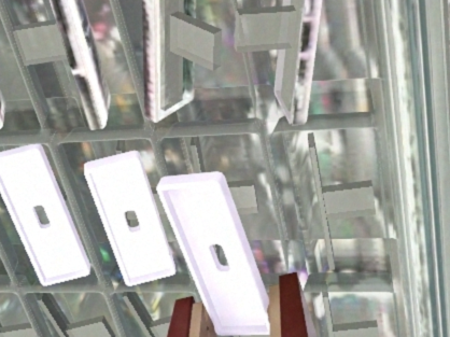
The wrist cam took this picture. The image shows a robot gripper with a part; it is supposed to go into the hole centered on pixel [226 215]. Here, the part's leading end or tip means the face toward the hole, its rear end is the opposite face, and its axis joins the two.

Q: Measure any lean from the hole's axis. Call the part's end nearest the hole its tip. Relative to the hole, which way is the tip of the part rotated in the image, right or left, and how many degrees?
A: Right, 4 degrees
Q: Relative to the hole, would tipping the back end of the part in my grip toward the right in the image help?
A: Yes
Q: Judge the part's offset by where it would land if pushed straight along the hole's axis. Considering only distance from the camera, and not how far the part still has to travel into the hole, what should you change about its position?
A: Move it farther from the camera
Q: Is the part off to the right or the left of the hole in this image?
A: The right
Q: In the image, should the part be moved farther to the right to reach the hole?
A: No
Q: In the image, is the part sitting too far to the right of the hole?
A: Yes
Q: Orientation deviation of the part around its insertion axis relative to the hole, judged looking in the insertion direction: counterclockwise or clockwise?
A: counterclockwise
